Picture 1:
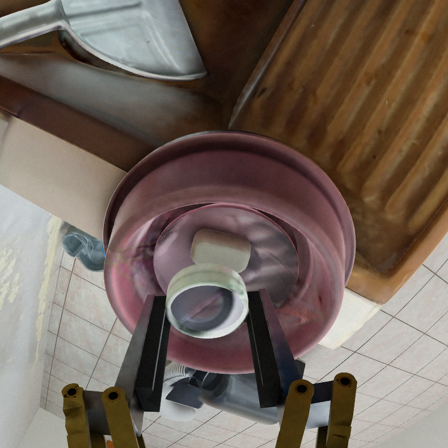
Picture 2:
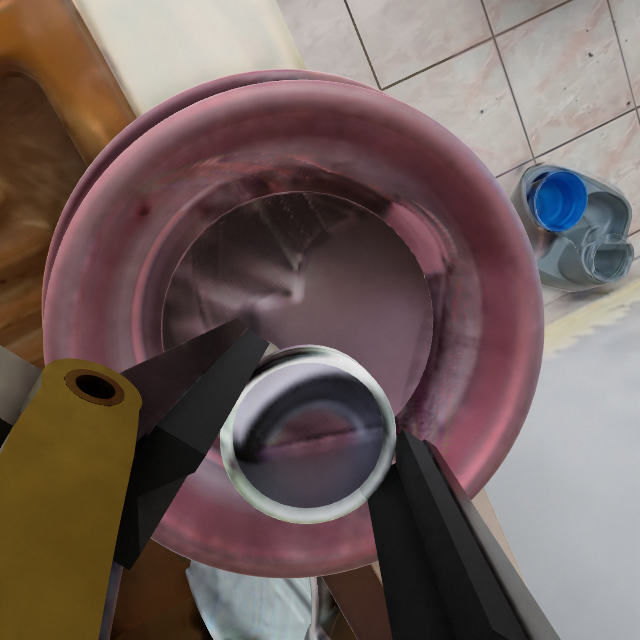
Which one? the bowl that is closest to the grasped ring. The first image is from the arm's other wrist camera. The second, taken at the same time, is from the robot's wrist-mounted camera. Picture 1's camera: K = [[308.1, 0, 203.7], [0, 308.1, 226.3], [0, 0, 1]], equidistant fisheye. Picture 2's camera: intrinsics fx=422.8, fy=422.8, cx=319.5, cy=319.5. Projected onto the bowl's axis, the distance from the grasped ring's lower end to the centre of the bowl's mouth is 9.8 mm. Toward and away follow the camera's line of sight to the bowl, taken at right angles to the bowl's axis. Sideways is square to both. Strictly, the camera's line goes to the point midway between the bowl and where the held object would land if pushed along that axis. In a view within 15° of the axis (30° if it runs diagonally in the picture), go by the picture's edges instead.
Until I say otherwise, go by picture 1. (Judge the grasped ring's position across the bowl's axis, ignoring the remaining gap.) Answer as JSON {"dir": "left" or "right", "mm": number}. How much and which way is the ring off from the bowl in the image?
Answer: {"dir": "left", "mm": 9.8}

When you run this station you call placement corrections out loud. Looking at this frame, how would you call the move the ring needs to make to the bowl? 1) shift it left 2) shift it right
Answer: 2

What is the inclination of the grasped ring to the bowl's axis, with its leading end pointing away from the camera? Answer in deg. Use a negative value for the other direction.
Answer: -1.5

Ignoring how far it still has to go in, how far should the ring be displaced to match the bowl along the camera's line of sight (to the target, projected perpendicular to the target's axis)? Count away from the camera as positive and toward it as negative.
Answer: +17.8 mm

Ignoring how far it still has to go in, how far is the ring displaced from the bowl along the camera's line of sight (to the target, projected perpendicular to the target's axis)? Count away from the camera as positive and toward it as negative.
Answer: -17.8 mm
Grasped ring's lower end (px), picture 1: [207, 293]
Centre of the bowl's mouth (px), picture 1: [220, 306]
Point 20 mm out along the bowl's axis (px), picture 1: [217, 327]
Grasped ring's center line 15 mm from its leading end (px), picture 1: [207, 311]
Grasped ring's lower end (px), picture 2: [307, 421]
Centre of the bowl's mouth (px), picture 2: [319, 351]
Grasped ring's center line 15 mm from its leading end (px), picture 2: [309, 438]
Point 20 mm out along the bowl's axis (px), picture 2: [329, 369]
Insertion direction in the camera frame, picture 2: [-0.15, -0.18, 0.97]
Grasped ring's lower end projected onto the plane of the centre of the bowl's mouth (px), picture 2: [303, 409]
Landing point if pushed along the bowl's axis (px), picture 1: [209, 283]

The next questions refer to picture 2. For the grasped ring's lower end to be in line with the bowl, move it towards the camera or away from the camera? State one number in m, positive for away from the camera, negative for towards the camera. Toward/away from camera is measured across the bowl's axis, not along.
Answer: -0.0165

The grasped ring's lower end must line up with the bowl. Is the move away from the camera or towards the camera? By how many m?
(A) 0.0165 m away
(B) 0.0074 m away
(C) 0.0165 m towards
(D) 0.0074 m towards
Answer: C

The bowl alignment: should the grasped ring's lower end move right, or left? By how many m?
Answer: Right, 0.0119 m
